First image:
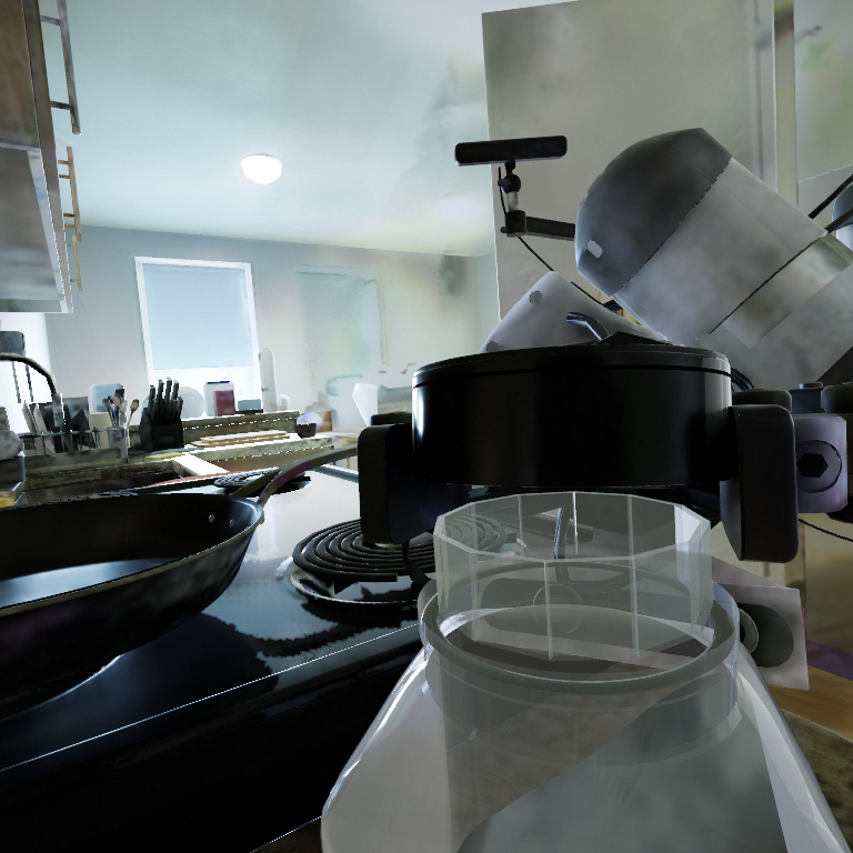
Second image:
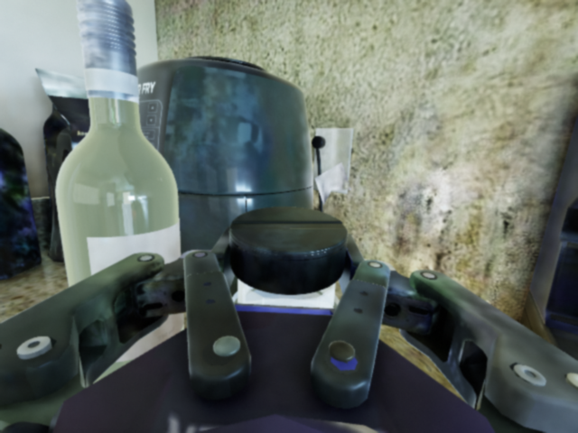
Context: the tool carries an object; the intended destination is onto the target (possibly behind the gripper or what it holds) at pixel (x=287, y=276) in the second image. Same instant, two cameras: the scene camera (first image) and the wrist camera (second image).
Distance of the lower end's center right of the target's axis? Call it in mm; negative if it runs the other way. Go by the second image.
-0.5
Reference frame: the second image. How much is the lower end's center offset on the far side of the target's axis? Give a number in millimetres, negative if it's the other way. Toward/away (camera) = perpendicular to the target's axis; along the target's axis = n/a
0.1
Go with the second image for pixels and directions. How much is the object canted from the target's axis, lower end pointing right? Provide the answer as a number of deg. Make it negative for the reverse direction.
0.2
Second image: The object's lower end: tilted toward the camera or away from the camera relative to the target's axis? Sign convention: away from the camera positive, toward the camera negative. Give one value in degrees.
7.1
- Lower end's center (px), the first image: (562, 475)
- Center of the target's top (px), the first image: (562, 518)
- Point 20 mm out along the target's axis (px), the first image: (556, 411)
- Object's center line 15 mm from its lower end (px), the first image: (560, 394)
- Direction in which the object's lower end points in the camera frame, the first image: [0.02, 1.00, -0.03]
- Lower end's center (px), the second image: (287, 261)
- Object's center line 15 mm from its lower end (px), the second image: (288, 233)
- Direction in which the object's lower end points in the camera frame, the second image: [-0.04, 0.93, 0.35]
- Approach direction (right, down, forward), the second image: [-0.05, 0.97, 0.23]
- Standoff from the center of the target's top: 8.2 mm
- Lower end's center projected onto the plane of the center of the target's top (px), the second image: (286, 276)
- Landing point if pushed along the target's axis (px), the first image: (564, 519)
